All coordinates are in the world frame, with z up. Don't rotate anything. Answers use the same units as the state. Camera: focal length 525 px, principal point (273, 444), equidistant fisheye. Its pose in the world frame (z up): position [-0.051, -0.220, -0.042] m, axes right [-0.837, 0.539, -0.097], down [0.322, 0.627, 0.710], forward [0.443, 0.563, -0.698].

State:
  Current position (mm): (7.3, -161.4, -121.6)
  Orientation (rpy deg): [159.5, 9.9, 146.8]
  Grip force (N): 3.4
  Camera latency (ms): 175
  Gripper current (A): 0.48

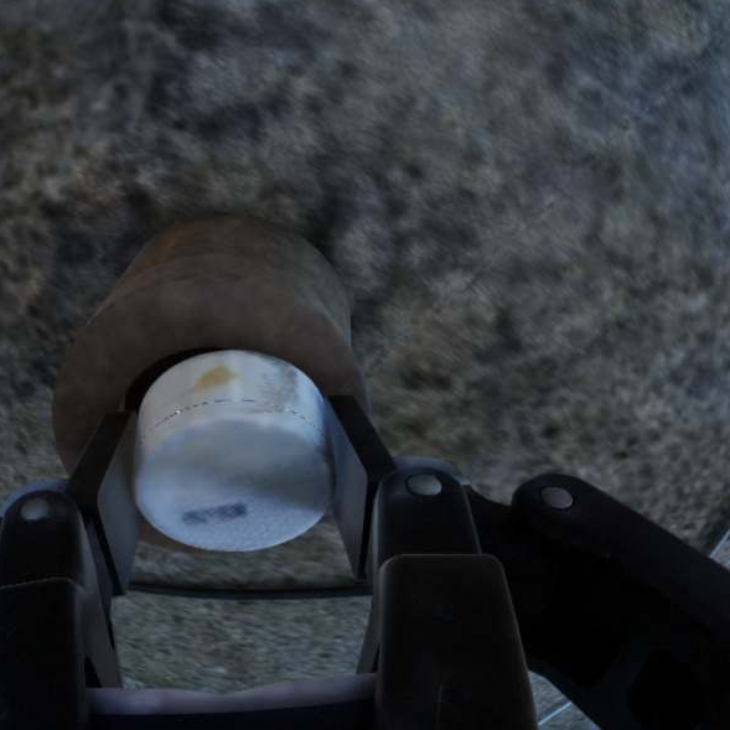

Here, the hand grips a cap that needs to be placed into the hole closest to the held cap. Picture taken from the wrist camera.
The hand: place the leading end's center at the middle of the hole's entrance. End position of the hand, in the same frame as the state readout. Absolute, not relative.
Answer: (15.4, -159.8, -124.2)
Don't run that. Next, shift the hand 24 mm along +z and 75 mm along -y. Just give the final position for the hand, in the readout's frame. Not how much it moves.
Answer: (7.3, -236.4, -97.6)
